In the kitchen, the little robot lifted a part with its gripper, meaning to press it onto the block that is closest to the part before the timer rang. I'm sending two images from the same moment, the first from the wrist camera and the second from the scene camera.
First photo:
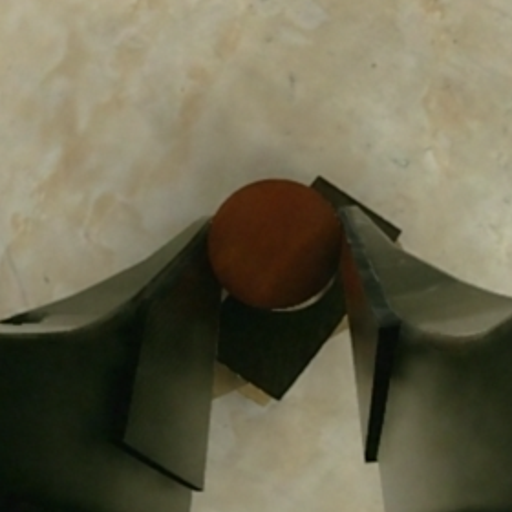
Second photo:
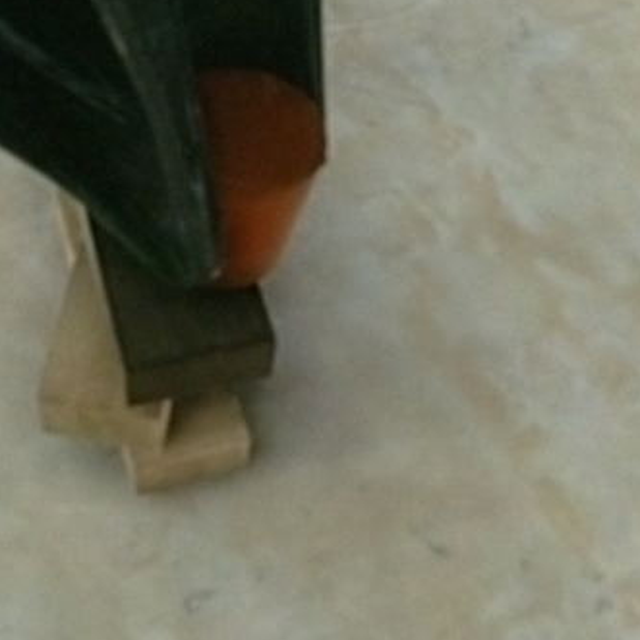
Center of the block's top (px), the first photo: [300, 289]
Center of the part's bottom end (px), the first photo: [284, 257]
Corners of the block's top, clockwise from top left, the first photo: [318, 172], [404, 230], [279, 403], [189, 341]
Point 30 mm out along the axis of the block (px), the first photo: [310, 295]
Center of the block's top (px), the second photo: [165, 229]
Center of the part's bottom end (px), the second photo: [215, 227]
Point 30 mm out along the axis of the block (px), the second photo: [167, 128]
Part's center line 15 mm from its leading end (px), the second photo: [231, 177]
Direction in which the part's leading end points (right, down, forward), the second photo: [-0.34, 0.55, 0.76]
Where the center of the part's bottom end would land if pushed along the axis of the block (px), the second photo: [214, 239]
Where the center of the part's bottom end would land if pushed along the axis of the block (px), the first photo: [283, 257]

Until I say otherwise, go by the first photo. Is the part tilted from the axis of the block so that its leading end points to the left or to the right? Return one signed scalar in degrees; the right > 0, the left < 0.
7

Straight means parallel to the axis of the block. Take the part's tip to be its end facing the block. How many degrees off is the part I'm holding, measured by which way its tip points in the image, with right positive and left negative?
7°

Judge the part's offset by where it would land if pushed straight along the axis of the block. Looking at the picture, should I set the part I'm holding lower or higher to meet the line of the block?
lower

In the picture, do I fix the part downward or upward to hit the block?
Fix it downward in the picture.

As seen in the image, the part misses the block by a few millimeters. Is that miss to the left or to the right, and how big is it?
To the left, 4.5 mm

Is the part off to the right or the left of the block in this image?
The left

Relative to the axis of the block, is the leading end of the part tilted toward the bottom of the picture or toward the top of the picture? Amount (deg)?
Down, 6°

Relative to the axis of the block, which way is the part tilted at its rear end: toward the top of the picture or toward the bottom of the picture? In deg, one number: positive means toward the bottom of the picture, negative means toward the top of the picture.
-6
